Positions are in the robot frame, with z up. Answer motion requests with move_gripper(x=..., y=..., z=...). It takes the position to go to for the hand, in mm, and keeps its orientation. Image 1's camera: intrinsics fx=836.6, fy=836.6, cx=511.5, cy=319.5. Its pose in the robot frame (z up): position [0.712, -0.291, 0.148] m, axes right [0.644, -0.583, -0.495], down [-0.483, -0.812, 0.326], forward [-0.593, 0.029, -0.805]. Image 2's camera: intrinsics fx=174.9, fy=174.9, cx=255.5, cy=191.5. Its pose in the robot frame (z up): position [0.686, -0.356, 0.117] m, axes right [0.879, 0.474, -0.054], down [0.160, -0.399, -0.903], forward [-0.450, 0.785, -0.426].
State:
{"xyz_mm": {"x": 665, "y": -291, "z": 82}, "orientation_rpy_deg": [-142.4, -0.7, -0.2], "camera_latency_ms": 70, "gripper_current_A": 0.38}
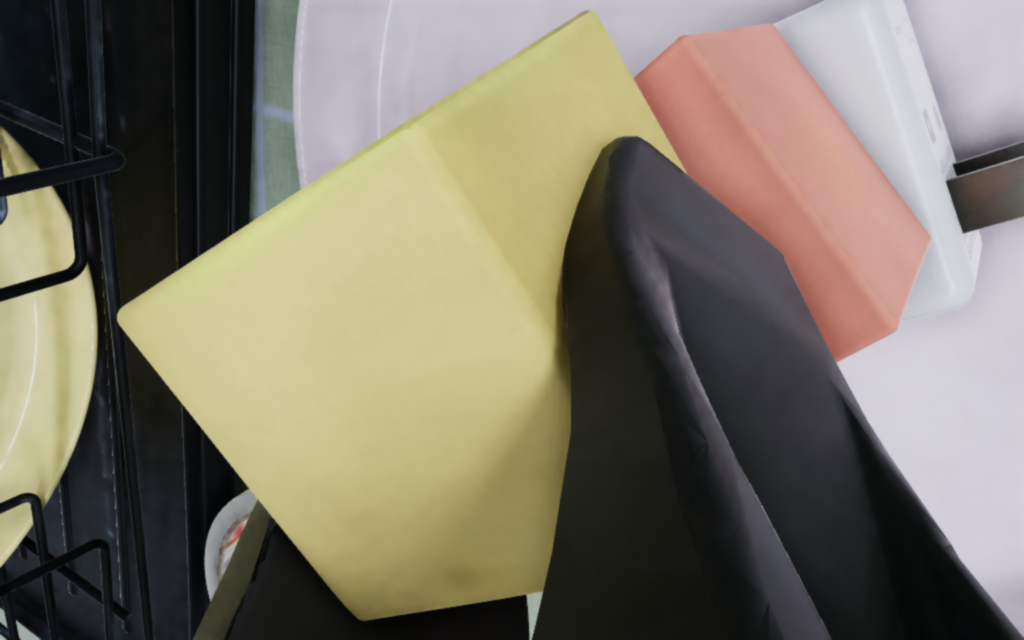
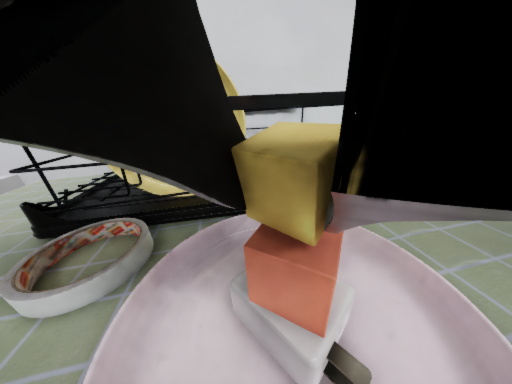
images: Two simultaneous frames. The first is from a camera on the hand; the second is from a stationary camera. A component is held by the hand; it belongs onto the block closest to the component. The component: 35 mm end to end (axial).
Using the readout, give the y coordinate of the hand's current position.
-291 mm
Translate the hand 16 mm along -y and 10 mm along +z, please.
move_gripper(x=665, y=-307, z=92)
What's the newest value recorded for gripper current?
0.38 A
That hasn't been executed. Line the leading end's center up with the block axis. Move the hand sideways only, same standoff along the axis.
move_gripper(x=669, y=-301, z=82)
